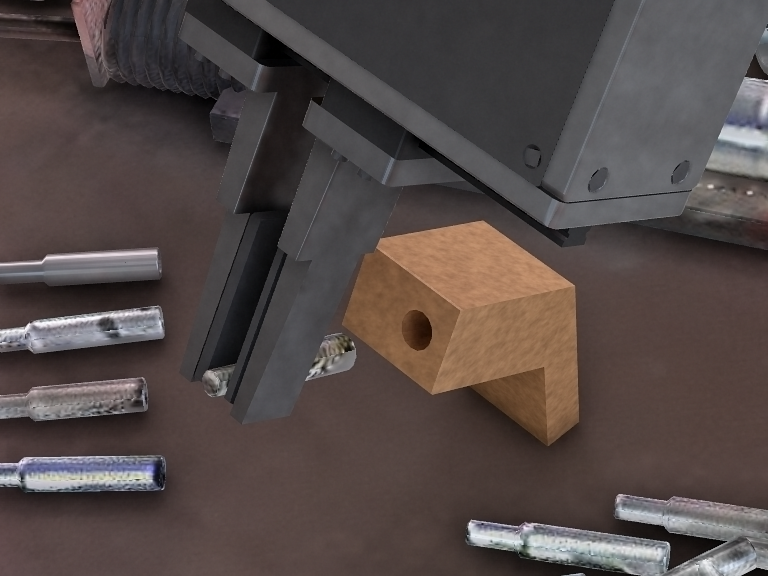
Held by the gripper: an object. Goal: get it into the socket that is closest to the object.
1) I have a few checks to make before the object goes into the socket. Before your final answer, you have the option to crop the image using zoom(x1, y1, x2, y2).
zoom(270, 250, 460, 440)
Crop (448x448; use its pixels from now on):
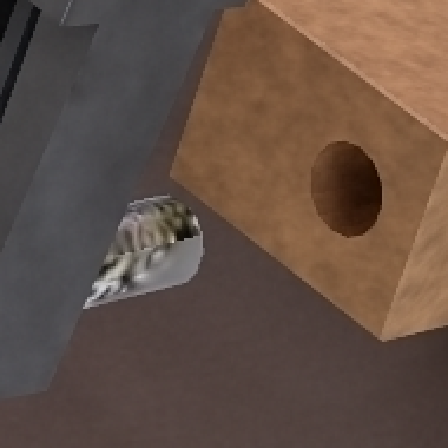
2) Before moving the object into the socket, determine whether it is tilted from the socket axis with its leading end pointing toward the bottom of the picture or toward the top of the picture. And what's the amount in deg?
Up, 1°
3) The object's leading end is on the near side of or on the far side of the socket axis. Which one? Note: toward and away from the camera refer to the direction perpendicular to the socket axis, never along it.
Far side
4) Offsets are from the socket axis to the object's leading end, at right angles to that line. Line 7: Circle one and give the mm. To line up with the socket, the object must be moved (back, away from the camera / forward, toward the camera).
Forward, toward the camera, 5.6 mm
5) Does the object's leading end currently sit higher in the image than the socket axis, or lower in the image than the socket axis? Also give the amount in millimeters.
Lower, 1.1 mm
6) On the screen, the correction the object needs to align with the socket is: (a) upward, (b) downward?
(a) upward
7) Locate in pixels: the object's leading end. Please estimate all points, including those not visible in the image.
[173, 239]
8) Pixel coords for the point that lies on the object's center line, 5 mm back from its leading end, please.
[137, 247]
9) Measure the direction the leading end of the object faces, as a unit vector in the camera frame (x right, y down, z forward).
[0.68, -0.15, 0.71]
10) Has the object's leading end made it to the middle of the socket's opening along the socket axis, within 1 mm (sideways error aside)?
No
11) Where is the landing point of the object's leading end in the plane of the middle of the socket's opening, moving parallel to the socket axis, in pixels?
[309, 209]
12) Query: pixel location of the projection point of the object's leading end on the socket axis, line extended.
[210, 219]
